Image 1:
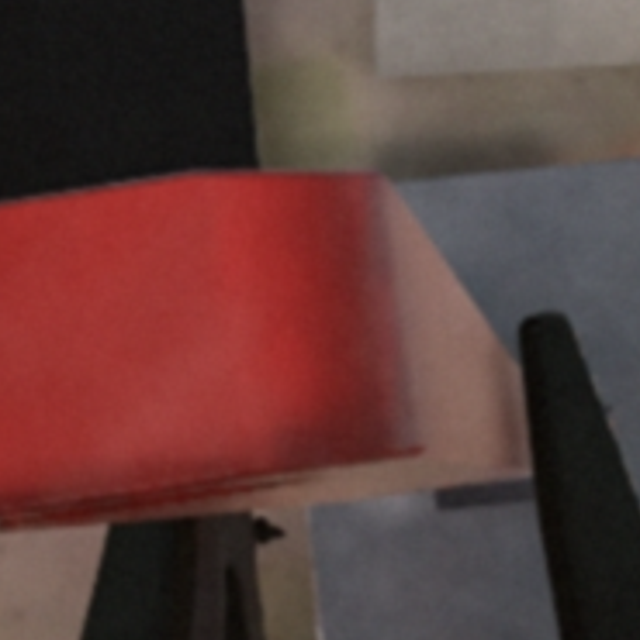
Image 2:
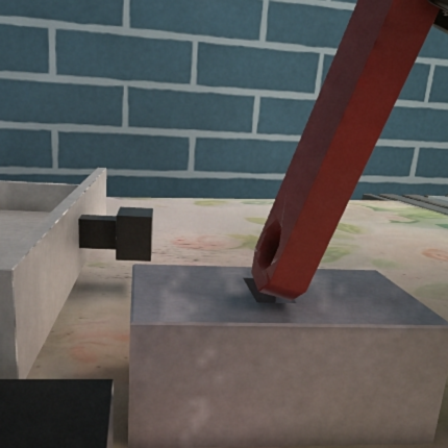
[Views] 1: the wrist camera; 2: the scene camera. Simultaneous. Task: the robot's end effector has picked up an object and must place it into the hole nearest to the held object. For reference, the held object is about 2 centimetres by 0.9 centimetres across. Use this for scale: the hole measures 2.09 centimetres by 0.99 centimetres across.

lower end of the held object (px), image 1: (448,444)
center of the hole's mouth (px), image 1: (525,457)
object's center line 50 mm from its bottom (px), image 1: (404,433)
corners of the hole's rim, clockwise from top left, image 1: (425,424), (612,404), (627,490), (436,511)
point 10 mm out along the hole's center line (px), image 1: (532,428)
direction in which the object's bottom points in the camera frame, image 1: [0.09, 0.17, 0.98]
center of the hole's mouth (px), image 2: (268,289)
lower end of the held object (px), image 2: (271,286)
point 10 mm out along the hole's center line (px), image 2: (271,252)
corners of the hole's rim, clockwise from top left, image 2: (242,277), (277,278), (296,303), (257,302)
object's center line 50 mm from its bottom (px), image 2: (362,79)
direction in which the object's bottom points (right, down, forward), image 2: [-0.34, 0.85, 0.41]
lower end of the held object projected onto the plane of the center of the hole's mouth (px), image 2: (269,300)
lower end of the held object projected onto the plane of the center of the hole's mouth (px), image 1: (447,453)
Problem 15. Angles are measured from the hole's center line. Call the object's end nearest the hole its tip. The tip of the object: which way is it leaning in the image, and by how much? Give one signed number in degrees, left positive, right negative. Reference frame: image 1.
-3°
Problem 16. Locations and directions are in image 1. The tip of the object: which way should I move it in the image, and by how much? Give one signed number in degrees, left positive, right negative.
3°
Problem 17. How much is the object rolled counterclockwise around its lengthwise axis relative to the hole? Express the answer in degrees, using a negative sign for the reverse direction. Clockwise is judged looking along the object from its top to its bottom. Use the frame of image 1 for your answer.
1
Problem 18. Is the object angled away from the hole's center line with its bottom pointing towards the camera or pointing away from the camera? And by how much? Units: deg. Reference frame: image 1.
away, 17 degrees
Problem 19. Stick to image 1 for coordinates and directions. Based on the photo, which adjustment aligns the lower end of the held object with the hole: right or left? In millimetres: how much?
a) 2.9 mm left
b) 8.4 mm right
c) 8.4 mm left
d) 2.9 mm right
b
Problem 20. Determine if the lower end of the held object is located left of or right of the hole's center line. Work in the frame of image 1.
left
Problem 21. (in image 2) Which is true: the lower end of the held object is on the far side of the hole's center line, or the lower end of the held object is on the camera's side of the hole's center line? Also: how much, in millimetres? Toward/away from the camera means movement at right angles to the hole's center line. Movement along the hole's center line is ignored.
camera's side, 8.5 mm
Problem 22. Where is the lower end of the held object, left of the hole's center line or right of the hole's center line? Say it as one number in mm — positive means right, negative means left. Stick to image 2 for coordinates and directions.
0.7
